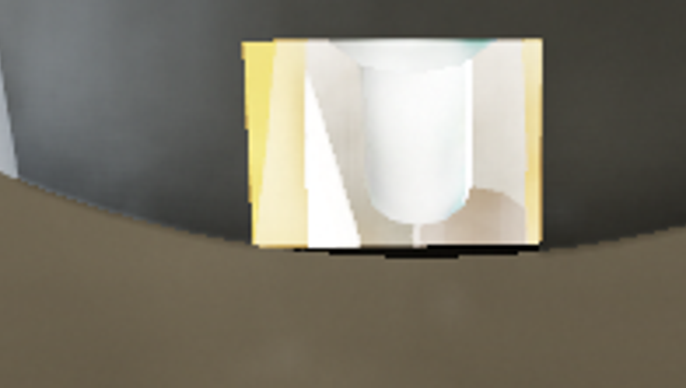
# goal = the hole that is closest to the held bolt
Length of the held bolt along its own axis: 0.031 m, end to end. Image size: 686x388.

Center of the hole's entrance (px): [473, 234]
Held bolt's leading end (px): [418, 184]
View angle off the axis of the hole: 38 degrees
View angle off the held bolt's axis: 43 degrees
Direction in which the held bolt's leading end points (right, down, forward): [0.05, 0.81, 0.59]
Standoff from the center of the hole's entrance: 2 mm
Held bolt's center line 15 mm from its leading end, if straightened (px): [411, 83]
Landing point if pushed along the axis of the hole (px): [418, 198]
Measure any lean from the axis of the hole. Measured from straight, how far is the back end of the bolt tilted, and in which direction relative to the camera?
2°, away from the camera
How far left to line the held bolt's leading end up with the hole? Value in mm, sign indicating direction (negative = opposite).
-6
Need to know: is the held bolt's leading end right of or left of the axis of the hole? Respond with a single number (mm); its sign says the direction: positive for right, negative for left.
-6
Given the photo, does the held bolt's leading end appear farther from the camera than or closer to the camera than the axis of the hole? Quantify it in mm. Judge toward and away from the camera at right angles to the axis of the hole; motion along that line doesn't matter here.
Farther, 5 mm
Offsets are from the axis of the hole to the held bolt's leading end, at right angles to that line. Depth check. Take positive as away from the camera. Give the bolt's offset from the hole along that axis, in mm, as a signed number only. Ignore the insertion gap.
+5
